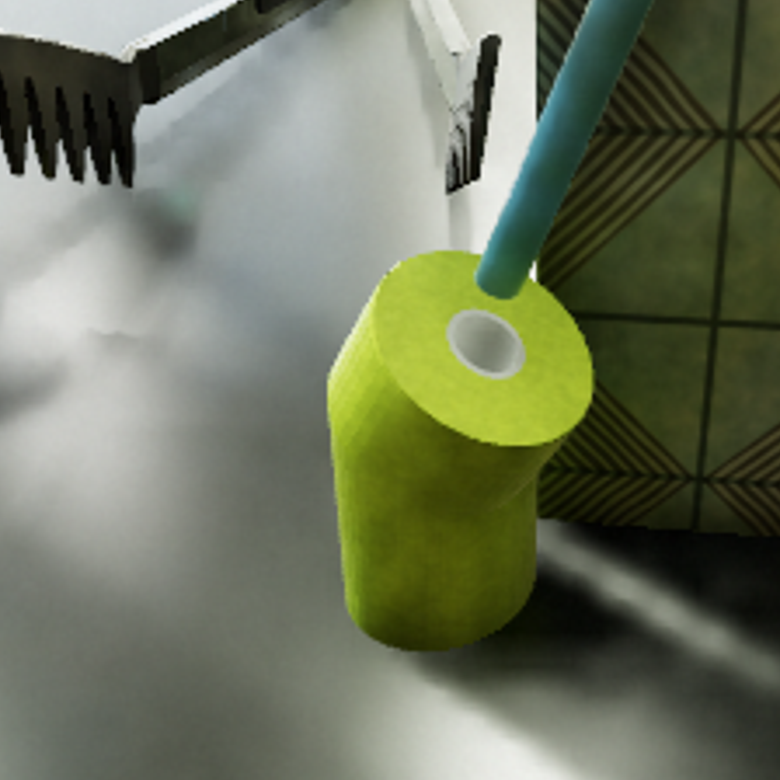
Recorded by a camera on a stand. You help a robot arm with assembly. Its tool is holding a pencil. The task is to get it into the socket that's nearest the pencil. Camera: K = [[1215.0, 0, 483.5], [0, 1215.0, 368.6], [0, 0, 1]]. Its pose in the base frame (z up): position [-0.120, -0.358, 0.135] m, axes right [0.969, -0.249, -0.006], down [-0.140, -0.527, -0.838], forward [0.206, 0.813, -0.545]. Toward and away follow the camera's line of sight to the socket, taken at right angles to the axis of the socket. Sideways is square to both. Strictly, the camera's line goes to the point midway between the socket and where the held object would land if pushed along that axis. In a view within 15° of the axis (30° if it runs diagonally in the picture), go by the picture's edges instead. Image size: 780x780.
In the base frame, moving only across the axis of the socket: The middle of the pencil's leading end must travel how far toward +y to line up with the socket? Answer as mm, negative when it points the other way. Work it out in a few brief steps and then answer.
Move to the right ≈ 3.2 mm, along [0.73, -0.49, -0.49]
Move further from the camera ≈ -4.4 mm, along [0.61, 0.79, 0.12]
y: 3.2 × -0.49 + -4.4 × 0.79 = -5.0 mm
Answer: -5.0
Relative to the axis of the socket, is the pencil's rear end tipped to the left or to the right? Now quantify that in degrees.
9° left
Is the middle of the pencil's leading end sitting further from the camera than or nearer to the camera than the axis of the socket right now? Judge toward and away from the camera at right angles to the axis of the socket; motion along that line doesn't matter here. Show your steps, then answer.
Leading end at [495, 288], socket at [486, 343]
Gap along the axis ≈ 5.2 mm
Pushed straight in, it lands at [479, 311]
Its miss has a component of 22.4 px further from the camera
Scale that way ≈ 5.1 px/mm
Offset = 22.4 / 5.1 = 4.4 mm
Answer: Further
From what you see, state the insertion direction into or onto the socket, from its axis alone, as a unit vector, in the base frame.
[-0.32, 0.38, -0.86]
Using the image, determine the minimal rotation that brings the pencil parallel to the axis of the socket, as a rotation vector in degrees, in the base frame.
[13, 2, -4]
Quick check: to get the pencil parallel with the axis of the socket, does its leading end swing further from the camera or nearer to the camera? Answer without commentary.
Further
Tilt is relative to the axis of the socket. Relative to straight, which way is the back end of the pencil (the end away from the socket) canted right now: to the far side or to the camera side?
Far side
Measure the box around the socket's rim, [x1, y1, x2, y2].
[454, 315, 518, 372]
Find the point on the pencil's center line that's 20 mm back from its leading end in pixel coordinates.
[550, 163]
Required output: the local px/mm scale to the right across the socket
7.4
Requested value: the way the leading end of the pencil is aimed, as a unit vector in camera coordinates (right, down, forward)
[-0.34, 0.75, 0.57]
